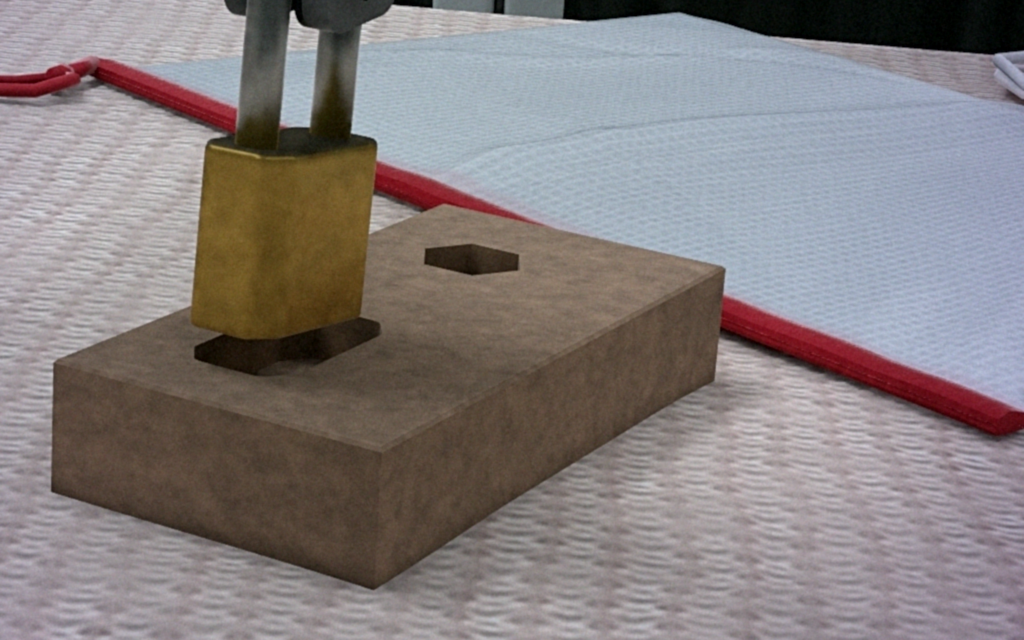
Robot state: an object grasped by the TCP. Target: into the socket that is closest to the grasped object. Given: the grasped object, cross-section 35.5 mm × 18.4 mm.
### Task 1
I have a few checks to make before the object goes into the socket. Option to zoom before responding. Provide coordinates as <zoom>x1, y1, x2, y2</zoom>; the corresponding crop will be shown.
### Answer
<zoom>0, 10, 480, 490</zoom>
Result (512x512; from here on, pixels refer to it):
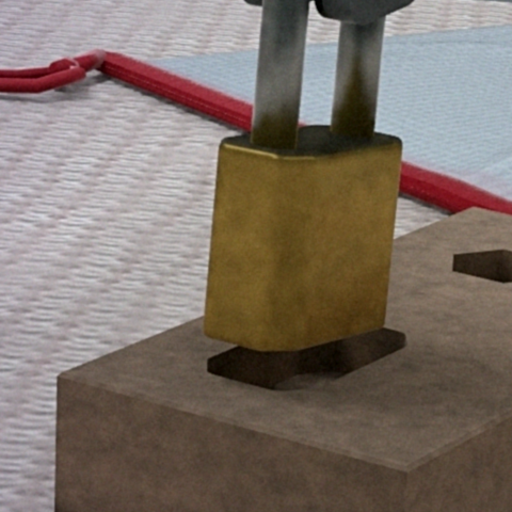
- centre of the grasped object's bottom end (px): [295, 329]
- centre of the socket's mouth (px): [308, 352]
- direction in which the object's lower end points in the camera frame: [-0.11, 0.97, 0.23]
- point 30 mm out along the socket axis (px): [317, 176]
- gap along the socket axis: 5 mm
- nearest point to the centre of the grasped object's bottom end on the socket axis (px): [310, 322]
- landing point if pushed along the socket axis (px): [294, 359]
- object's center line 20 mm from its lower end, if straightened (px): [300, 211]
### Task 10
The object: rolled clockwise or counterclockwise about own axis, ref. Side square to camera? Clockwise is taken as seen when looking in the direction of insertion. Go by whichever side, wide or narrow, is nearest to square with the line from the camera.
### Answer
clockwise
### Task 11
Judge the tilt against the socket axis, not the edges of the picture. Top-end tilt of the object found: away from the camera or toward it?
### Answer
The top end is tilted 5° away from the camera.
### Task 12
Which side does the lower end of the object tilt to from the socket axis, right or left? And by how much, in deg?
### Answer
3 degrees left
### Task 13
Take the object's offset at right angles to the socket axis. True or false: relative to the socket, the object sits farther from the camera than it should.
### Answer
False
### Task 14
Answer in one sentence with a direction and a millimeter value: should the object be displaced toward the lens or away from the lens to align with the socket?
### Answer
It should be displaced 4 mm away from the lens.
